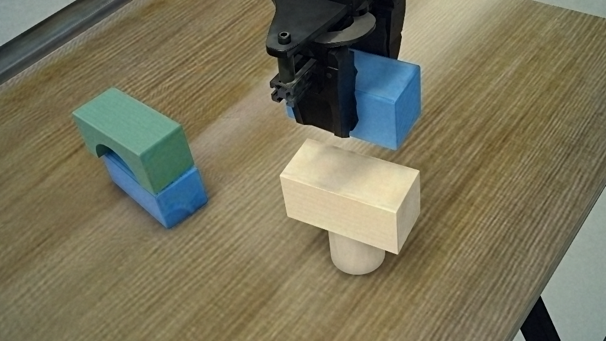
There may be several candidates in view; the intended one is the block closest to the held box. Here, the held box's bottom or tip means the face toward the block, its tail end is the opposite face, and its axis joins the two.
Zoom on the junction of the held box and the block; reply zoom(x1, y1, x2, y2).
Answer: zoom(260, 30, 480, 250)
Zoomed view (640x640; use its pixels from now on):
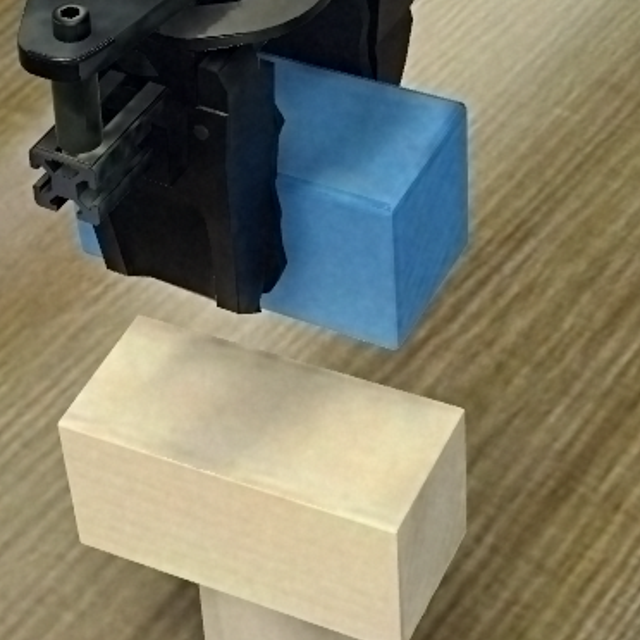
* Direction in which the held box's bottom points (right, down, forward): [0.11, 0.71, 0.69]
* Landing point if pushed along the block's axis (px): [277, 323]

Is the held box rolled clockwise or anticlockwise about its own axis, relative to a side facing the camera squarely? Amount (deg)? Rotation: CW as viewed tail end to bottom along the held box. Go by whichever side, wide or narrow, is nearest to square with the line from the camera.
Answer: Clockwise, 31.7°
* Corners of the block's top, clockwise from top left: [136, 311], [471, 408], [396, 533], [49, 422]

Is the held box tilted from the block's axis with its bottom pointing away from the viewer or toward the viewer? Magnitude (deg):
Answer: Away, 0.9°

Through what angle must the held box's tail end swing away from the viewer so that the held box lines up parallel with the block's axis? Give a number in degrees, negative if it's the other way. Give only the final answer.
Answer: +0.9

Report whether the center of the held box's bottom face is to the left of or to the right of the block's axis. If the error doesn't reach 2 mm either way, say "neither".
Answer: Right

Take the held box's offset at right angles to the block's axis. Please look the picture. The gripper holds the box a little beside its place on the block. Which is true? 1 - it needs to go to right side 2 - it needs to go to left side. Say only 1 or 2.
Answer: 2

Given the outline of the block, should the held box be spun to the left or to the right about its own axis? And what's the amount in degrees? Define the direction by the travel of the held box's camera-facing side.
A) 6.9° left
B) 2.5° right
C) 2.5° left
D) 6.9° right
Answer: B

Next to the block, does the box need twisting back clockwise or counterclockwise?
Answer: counterclockwise
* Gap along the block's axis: 16.2 mm
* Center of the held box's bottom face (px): [272, 249]

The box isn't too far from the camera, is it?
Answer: Yes, it is.

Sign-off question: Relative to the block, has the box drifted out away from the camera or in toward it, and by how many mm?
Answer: Out away from the camera, 22.5 mm
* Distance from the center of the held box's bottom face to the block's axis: 22.9 mm
